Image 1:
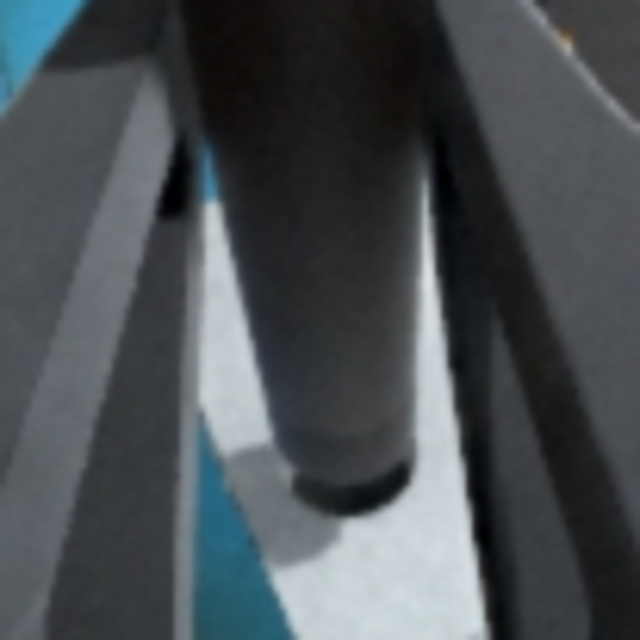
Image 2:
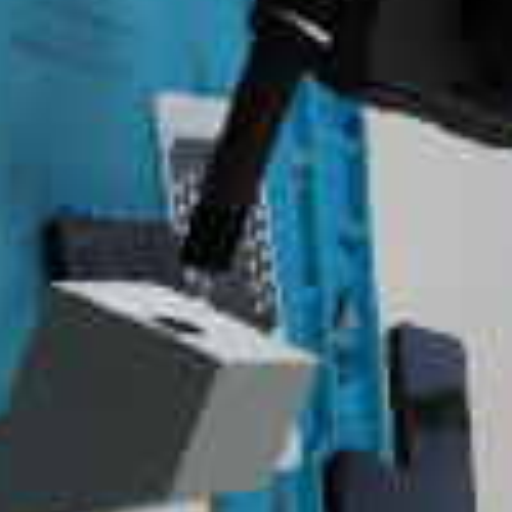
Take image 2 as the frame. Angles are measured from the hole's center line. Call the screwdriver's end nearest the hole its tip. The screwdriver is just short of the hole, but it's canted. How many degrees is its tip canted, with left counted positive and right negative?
-4°
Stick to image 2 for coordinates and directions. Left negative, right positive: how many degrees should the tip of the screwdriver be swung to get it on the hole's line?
-4°
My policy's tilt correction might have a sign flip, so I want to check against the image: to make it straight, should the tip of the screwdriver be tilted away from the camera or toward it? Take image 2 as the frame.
The tip should be tilted away from the camera.
